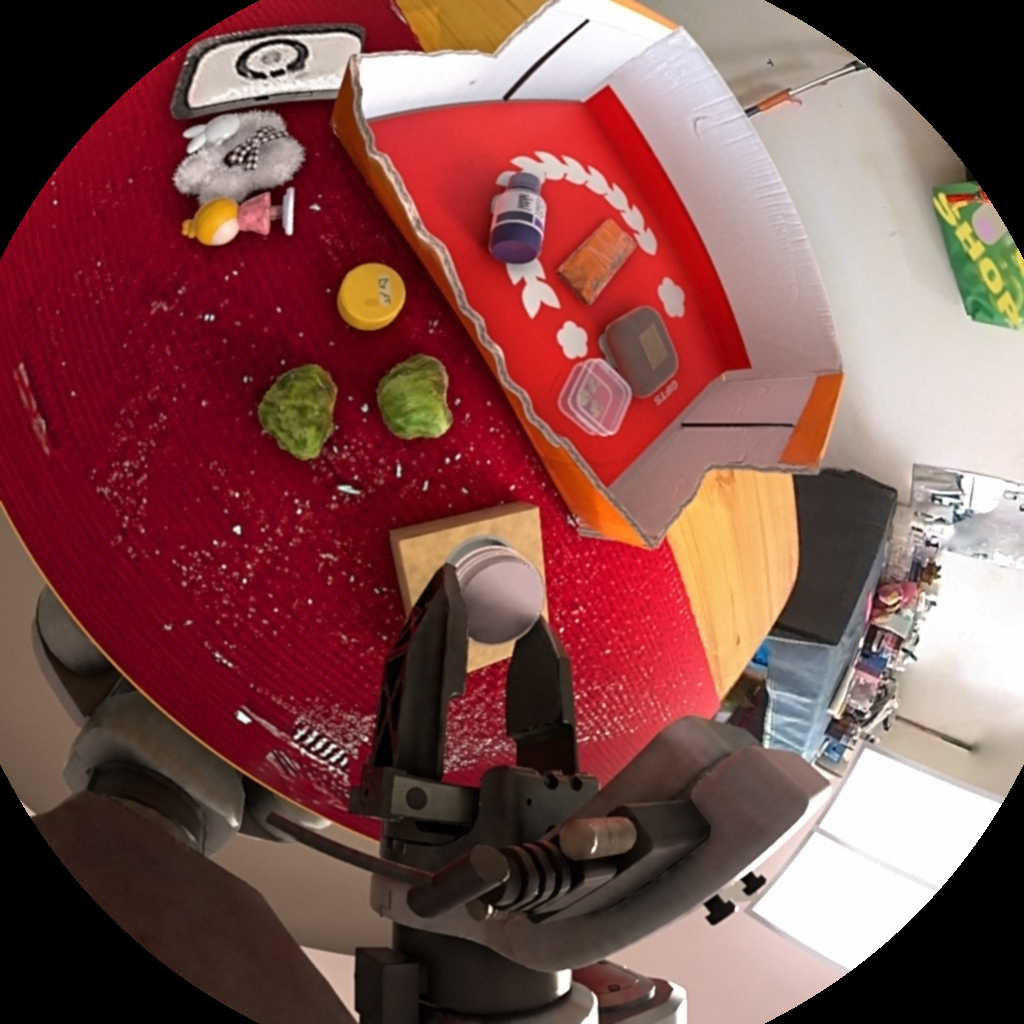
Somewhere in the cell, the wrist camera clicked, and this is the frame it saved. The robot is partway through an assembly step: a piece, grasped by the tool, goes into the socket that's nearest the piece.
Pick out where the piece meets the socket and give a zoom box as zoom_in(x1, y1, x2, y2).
zoom_in(330, 460, 550, 680)
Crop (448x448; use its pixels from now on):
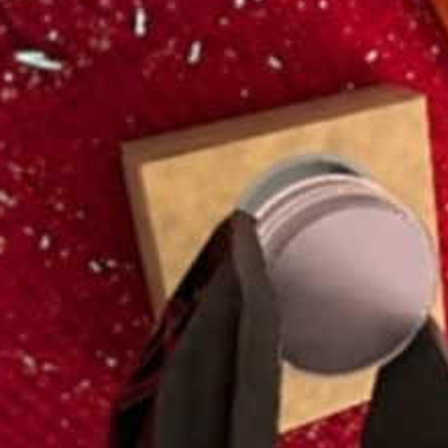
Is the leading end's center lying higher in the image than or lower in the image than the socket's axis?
Higher
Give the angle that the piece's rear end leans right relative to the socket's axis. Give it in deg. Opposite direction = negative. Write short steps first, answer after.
Leading end at (323, 265)
10 mm back along its center line: (343, 286)
If it were straight, that would be at (346, 282)
The difference has a component of 3.6 px left
At about 4.89 px/mm, that's 3.6 / 4.89 = 0.7 mm
Its rear end leans asin(0.7 / 10) = 4° that way, so its leading end points right
So: -4
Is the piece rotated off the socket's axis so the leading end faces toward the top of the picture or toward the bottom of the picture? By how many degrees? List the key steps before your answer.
Leading end at (323, 265)
10 mm back along its center line: (343, 286)
If it were straight, that would be at (346, 282)
The difference has a component of 3.7 px toward the bottom of the picture
At about 4.9 px/mm, that's 3.7 / 4.9 = 0.8 mm
Its rear end leans asin(0.8 / 10) = 5° that way, so its leading end points toward the top of the picture
So: Up, 5°
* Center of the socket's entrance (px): (309, 241)
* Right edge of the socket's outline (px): (382, 228)
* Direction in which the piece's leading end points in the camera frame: [-0.42, -0.24, 0.88]
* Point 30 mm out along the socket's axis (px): (368, 283)
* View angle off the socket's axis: 31°
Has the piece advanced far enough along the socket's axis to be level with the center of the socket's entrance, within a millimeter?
No
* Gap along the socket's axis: 36.1 mm
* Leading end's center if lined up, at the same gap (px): (382, 293)
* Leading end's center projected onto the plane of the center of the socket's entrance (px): (256, 214)
